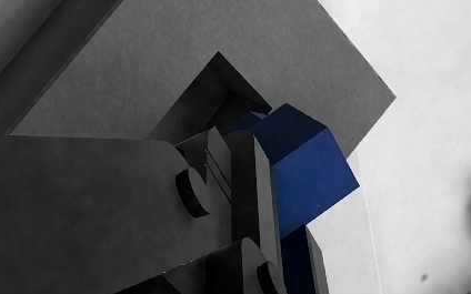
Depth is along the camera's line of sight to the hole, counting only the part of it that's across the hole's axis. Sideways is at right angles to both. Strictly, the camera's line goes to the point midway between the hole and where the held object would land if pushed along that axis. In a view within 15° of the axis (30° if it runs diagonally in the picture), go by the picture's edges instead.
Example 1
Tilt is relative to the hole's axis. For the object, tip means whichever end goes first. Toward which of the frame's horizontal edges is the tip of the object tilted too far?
Toward the top edge
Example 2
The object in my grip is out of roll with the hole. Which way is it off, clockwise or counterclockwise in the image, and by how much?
Clockwise, by 14°.
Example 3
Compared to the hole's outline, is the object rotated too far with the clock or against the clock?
with
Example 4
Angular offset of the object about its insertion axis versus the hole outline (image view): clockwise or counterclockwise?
clockwise
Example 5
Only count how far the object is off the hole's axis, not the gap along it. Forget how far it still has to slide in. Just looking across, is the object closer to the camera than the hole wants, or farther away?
farther away
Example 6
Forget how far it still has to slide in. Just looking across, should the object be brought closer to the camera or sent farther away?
closer
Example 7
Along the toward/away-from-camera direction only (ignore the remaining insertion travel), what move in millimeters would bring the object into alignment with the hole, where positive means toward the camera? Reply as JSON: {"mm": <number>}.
{"mm": 5.4}
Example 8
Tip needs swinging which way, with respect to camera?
Toward the camera.
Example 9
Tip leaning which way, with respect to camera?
Away from the camera.
